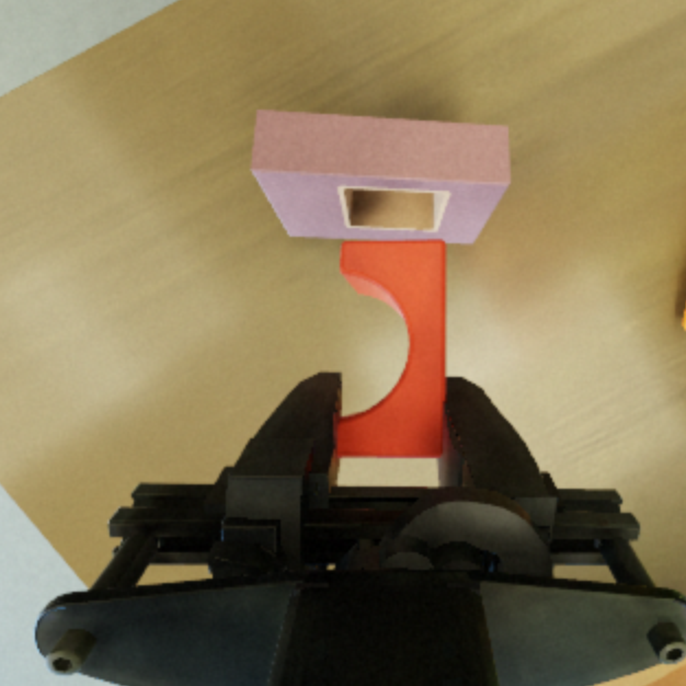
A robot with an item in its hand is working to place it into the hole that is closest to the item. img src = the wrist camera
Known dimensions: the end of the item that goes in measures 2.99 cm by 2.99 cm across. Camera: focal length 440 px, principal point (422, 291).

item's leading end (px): (397, 254)
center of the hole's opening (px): (393, 211)
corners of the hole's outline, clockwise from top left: (343, 188), (445, 193), (433, 229), (350, 226)
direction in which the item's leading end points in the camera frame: [0.00, -0.98, 0.21]
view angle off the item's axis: 73°
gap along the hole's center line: 24 mm
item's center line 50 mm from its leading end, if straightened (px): (393, 419)
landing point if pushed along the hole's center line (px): (399, 185)
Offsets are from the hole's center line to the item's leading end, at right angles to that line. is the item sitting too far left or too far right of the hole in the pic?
too far right
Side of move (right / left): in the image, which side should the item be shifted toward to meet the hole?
Left
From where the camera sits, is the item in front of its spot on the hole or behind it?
in front
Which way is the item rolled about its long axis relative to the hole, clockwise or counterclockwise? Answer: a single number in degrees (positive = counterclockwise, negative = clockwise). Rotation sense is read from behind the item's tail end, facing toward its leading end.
7
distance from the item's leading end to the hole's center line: 21 mm
